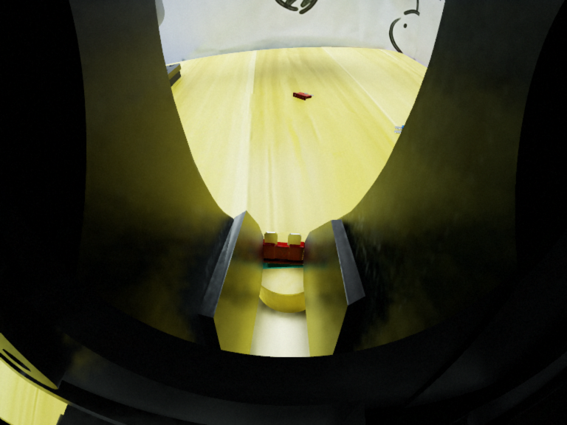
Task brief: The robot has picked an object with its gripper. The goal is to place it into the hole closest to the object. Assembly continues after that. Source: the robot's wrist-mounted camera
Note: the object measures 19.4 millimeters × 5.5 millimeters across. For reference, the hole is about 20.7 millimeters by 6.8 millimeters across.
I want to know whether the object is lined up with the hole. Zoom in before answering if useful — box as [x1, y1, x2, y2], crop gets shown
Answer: [230, 210, 340, 320]
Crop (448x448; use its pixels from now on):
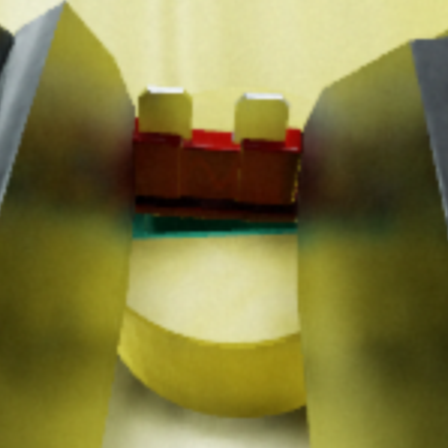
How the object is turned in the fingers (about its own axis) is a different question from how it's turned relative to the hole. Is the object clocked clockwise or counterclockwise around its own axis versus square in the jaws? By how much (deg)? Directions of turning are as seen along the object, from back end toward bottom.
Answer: 1.1° clockwise
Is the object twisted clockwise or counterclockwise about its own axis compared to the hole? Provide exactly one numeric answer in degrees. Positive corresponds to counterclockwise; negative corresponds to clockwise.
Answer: -3.8
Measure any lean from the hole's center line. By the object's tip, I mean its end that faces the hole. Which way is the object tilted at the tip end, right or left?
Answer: Left
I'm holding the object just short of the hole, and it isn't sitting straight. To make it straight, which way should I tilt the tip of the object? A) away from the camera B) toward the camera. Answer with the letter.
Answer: B
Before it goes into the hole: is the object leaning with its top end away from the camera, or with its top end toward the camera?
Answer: toward
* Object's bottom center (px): [208, 198]
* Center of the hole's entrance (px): [238, 204]
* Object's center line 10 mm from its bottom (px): [211, 147]
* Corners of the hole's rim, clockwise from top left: [145, 182], [330, 175], [335, 226], [143, 234]
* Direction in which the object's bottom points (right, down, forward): [-0.04, 0.65, 0.76]
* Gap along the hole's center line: 0.2 cm
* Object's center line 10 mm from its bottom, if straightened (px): [202, 141]
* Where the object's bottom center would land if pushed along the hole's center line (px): [209, 207]
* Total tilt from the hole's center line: 6.5°
